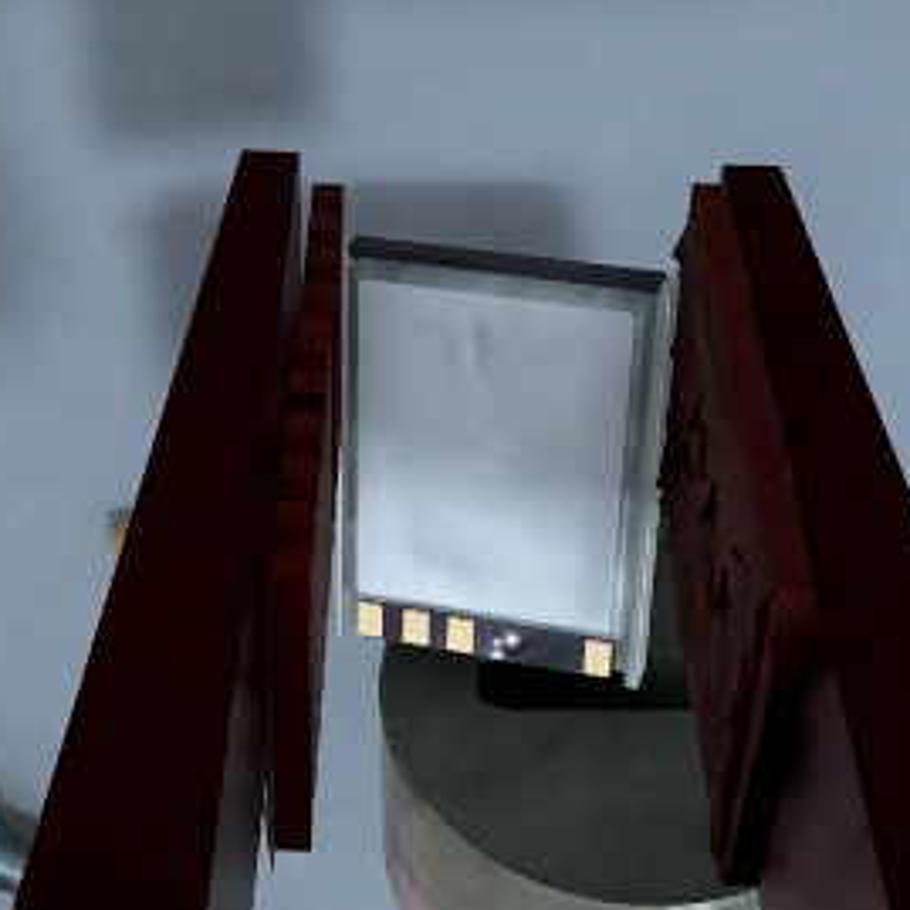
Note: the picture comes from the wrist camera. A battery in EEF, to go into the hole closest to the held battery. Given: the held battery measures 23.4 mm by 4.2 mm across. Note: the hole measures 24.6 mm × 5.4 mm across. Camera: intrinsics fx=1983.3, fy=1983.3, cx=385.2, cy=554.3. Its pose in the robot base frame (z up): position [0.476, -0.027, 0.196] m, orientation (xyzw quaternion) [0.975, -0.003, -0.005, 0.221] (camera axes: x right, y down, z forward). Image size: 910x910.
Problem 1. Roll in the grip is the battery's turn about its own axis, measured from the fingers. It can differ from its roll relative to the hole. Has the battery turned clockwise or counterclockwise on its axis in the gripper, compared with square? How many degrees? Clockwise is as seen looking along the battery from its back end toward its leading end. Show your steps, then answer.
Across its leading end, its midline runs from (336, 629) to (641, 682)
Square in the fingers, that would run from (328, 651) to (643, 658)
So it's rolled about 16° clockwise
Final answer: Clockwise, 16 deg

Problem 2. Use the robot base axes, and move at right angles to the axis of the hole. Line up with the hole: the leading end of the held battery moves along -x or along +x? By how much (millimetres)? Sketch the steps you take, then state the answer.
Move right ≈ 11.5 mm, along [0.99, -0.06, 0.12]
Move farther from the camera ≈ 3.2 mm, along [0.13, 0.42, -0.90]
x: 11.5 × 0.99 + 3.2 × 0.13 = 11.8 mm
Final answer: +x, 11.8 mm

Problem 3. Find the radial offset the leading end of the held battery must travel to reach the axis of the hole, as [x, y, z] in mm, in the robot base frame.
[11.8, 0.7, -1.5]

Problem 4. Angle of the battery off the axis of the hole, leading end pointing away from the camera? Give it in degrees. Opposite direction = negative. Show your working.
If it were straight, the battery would be seen about 37° from end-on
It's seen about 59° from end-on
Its back end leans 59 - 37 = 22° farther from the camera, so its leading end points closer to the camera
Final answer: -22

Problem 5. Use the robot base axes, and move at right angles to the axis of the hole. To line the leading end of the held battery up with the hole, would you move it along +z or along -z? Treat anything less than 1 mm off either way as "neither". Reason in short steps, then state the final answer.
Move right ≈ 11.5 mm, along [0.99, -0.06, 0.12]
Move farther from the camera ≈ 3.2 mm, along [0.13, 0.42, -0.90]
z: 11.5 × 0.12 + 3.2 × -0.9 = -1.5 mm
Final answer: -z

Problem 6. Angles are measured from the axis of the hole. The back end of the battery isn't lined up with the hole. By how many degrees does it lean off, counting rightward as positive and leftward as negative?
-2°

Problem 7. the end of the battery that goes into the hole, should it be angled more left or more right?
left

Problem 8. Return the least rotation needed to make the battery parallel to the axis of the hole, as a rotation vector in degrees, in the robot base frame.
[22, -1, 1]

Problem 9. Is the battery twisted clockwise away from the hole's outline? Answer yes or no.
Yes

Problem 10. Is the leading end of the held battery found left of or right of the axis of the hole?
Left

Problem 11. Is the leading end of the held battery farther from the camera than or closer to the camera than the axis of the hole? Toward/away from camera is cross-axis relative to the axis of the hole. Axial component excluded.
Closer
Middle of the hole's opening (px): (636, 682)
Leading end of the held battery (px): (485, 655)
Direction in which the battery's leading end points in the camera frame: [-0.01, 0.88, 0.48]
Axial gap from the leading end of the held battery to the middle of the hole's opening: 5.9 mm
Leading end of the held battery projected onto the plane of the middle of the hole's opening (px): (483, 700)
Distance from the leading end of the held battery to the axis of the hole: 11.9 mm
